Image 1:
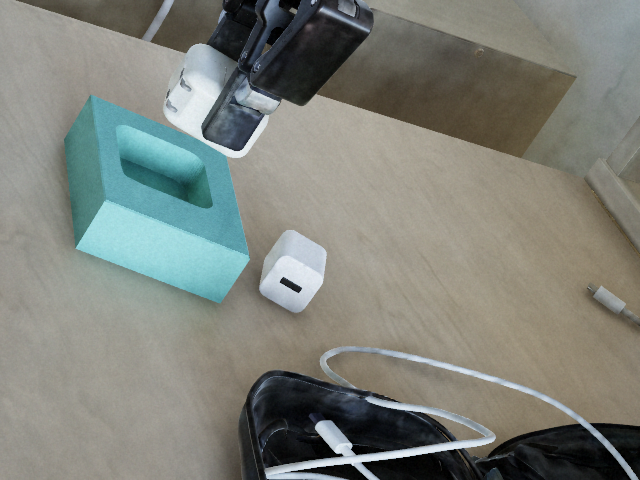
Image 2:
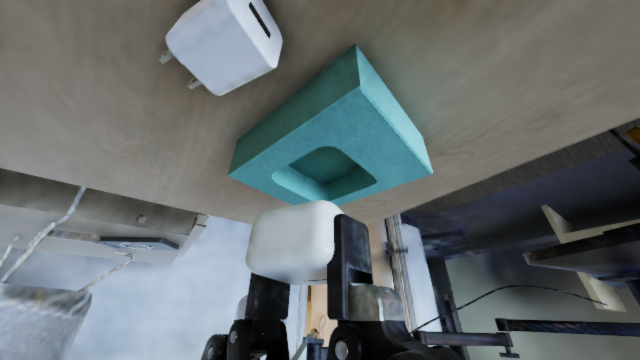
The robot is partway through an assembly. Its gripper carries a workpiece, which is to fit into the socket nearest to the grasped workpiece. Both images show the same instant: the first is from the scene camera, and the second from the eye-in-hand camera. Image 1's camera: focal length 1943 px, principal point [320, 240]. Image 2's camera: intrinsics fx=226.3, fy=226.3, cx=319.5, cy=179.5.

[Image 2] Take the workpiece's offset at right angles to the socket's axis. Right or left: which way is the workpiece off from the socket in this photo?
It's off to the left.

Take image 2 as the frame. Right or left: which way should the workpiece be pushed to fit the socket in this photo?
It should be pushed to the right.

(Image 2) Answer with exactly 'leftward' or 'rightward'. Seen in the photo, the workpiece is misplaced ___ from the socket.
leftward

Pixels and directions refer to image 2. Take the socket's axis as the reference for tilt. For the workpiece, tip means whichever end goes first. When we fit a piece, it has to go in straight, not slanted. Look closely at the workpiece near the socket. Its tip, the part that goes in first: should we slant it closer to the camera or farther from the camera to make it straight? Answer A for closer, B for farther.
A

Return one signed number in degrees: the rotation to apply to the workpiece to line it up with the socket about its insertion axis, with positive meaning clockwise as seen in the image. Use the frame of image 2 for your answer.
-13

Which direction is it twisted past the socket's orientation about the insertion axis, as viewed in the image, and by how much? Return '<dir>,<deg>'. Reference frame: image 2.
clockwise,13

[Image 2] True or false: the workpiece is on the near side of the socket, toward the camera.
True

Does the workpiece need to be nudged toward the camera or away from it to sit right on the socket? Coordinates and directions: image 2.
Away from it

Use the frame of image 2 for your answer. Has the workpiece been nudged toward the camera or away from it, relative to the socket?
Toward it
